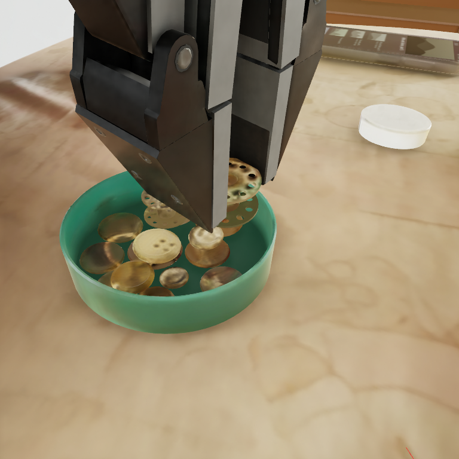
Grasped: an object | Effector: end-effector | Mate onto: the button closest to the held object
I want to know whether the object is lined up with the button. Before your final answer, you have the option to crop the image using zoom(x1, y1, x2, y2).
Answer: zoom(140, 140, 330, 330)
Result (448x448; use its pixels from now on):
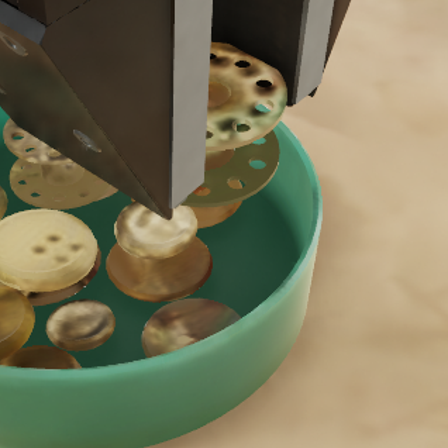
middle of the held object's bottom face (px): (203, 152)
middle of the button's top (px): (196, 333)
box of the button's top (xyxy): [141, 295, 250, 374]
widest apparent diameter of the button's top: 109 px
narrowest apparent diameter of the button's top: 79 px
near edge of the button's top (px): (195, 375)
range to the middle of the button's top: 16.2 cm
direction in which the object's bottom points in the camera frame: [-0.04, 0.68, 0.73]
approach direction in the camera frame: [-0.03, 0.77, 0.63]
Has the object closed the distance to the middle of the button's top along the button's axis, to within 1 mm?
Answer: no
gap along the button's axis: 4.0 cm
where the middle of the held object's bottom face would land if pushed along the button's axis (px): (198, 354)
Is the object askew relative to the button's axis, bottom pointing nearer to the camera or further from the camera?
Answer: further
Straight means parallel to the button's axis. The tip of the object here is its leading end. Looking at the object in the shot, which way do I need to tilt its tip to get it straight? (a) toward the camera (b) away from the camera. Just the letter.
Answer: a
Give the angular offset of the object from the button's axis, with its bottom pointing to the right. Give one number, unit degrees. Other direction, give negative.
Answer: -0.9
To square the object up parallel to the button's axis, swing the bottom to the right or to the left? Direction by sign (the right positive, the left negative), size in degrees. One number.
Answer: +0.9
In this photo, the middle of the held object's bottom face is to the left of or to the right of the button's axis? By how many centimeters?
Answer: 0.0 cm
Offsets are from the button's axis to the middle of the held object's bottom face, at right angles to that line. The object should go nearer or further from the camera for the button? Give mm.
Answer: Further, 5 mm.
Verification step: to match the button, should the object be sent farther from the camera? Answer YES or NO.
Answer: YES
